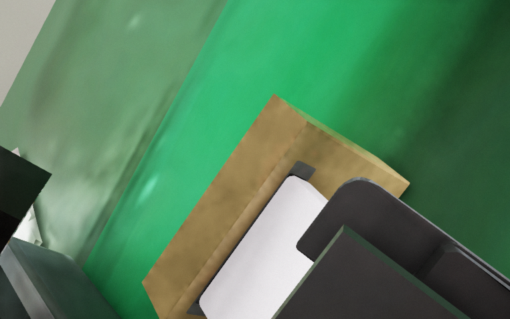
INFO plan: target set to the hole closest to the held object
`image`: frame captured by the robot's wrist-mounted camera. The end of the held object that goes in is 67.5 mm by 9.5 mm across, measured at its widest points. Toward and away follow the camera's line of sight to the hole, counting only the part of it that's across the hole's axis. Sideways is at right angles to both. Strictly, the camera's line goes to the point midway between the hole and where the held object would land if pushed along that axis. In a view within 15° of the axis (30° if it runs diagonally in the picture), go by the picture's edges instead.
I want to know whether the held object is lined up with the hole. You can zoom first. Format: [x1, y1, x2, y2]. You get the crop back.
[140, 79, 380, 319]
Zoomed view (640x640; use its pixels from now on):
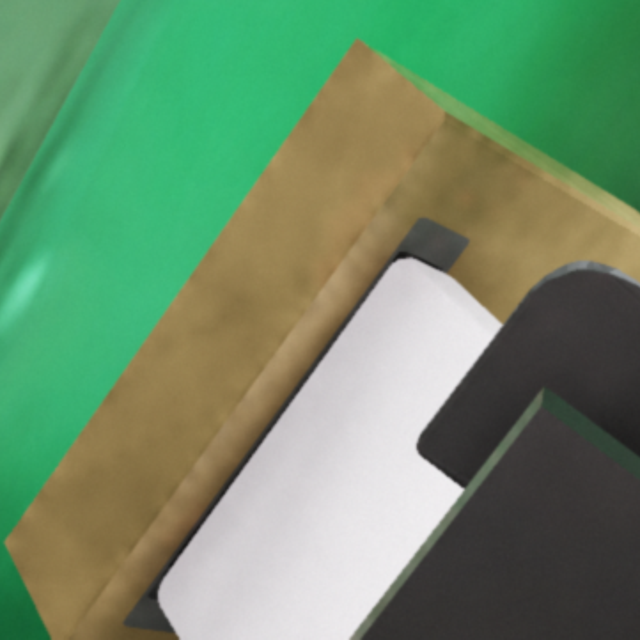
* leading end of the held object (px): (292, 431)
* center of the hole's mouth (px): (292, 436)
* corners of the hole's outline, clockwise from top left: (401, 249), (444, 269), (194, 605), (145, 598)
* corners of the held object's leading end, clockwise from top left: (397, 250), (436, 268), (195, 596), (152, 589)
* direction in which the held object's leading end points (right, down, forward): [-0.50, -0.51, 0.70]
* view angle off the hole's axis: 52°

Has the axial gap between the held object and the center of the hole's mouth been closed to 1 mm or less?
yes
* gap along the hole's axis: 0.7 mm
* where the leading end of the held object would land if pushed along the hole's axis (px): (290, 428)
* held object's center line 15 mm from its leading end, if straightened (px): (342, 496)

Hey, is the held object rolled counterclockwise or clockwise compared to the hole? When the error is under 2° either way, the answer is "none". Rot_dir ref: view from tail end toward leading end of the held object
none

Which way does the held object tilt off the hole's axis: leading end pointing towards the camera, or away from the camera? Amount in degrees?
0°

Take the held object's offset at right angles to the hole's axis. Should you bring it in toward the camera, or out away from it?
Out away from it

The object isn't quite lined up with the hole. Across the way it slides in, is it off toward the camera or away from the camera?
toward

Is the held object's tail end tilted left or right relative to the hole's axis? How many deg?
right, 1°
